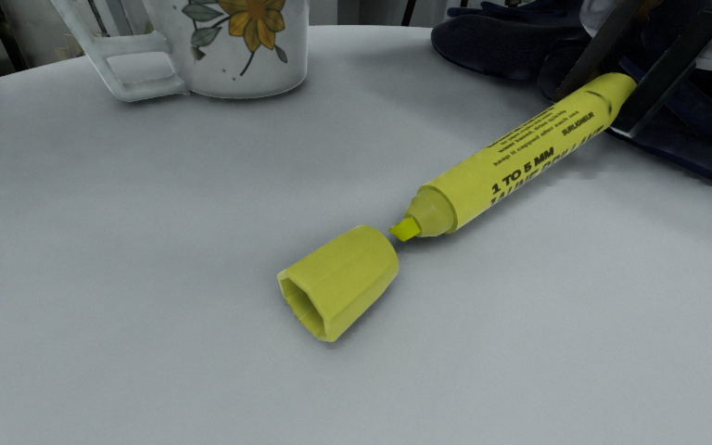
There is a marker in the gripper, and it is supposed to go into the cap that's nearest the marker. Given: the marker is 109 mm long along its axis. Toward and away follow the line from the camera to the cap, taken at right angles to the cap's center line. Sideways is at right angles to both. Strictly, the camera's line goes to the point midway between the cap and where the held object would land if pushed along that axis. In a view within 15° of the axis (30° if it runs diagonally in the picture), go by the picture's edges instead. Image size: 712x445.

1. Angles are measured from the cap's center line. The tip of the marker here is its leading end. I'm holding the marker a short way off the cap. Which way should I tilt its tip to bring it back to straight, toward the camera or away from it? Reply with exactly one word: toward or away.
toward
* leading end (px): (392, 236)
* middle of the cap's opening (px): (374, 251)
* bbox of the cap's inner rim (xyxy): [354, 226, 397, 275]
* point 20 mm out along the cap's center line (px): (419, 217)
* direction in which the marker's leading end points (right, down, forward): [-0.81, 0.48, -0.32]

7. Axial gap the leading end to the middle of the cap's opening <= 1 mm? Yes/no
no
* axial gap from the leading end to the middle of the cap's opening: 7 mm
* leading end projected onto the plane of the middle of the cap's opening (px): (374, 249)
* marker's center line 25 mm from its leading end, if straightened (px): (442, 197)
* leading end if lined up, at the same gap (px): (392, 238)
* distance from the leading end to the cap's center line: 1 mm
